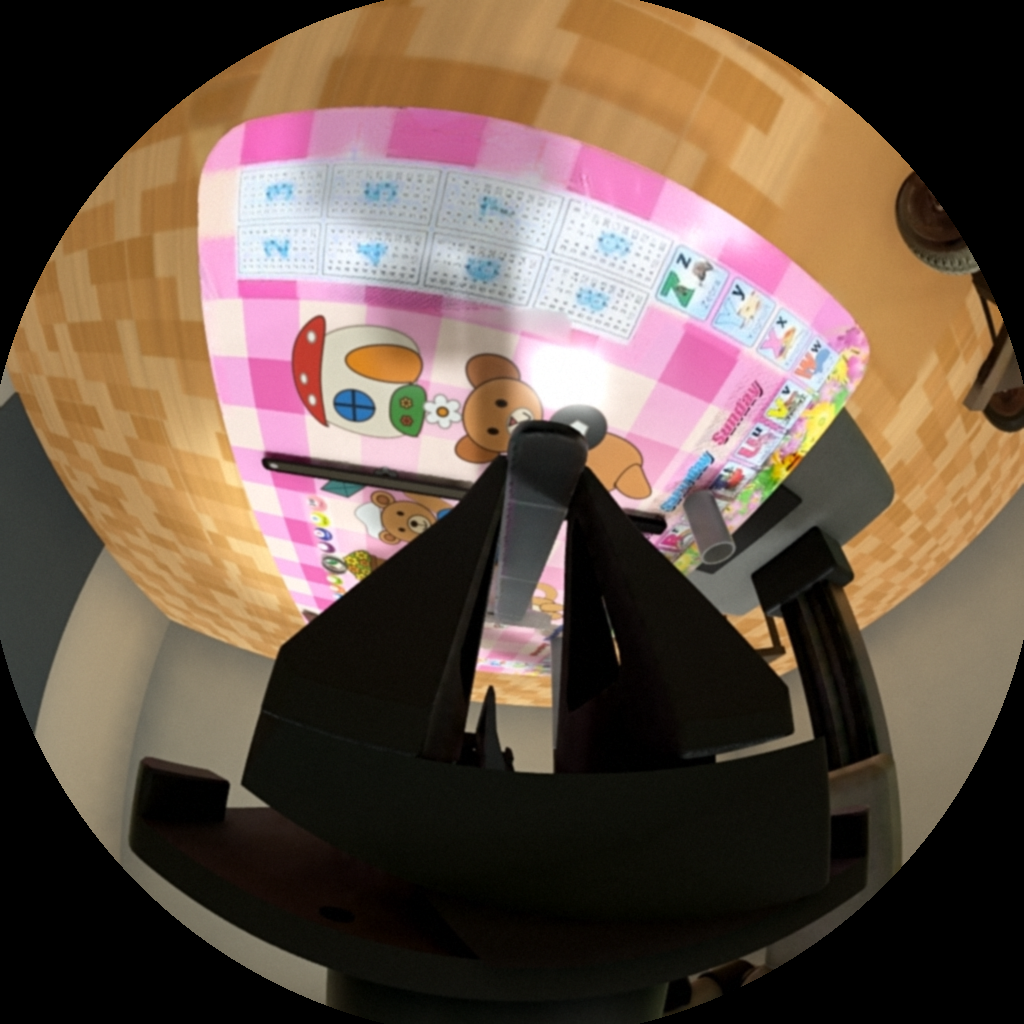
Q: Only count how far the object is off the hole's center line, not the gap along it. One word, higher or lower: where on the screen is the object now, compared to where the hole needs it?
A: lower

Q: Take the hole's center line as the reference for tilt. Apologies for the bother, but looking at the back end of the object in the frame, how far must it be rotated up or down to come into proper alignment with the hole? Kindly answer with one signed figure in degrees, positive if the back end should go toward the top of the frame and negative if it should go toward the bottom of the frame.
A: -19.3°

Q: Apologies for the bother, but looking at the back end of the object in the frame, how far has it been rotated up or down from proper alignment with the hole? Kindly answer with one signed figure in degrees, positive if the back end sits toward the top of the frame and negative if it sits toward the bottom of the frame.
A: +19.3°

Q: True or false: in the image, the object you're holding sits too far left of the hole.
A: False

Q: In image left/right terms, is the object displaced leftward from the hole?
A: No

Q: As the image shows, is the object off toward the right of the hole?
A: Yes

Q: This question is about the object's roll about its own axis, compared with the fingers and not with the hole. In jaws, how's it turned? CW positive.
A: +5.2°

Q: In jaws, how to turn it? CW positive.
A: -5.2°

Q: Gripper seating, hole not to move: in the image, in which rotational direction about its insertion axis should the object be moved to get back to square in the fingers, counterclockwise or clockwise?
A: Counterclockwise

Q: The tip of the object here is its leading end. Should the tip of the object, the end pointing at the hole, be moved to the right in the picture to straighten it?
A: No

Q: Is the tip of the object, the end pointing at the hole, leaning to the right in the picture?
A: Yes

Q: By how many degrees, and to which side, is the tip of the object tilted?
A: 8.0° to the right

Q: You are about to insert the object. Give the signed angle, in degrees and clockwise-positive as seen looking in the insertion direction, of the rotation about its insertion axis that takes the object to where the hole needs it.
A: -5.3°

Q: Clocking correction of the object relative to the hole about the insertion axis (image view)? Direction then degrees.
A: CCW 5.3 deg
